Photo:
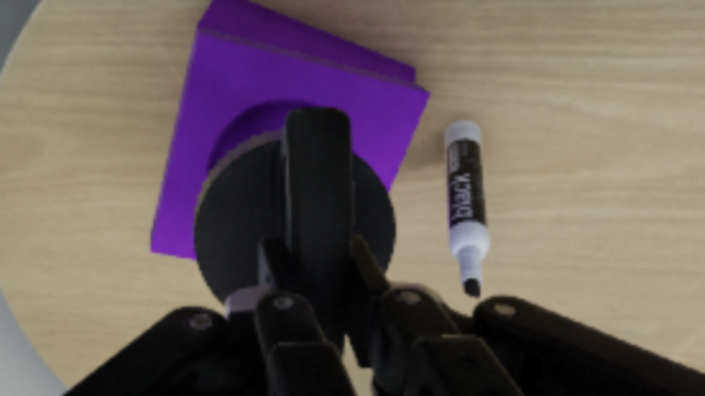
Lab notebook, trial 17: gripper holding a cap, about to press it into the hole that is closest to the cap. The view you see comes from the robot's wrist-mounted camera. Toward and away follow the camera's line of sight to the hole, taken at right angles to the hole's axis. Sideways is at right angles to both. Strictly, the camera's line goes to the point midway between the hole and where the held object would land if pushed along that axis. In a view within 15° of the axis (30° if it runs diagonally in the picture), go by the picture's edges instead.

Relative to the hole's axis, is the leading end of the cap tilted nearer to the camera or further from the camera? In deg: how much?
Further, 12°
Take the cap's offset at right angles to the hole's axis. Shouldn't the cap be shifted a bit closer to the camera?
No
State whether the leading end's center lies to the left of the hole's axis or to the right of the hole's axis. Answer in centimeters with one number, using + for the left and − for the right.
0.6
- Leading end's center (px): [287, 222]
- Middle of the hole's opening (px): [281, 172]
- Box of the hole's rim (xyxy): [207, 99, 353, 236]
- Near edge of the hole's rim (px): [252, 106]
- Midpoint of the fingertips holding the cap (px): [309, 265]
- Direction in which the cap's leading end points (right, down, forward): [-0.05, -0.33, 0.94]
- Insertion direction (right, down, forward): [-0.11, -0.50, 0.86]
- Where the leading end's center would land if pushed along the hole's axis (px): [258, 151]
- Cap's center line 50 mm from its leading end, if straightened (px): [319, 300]
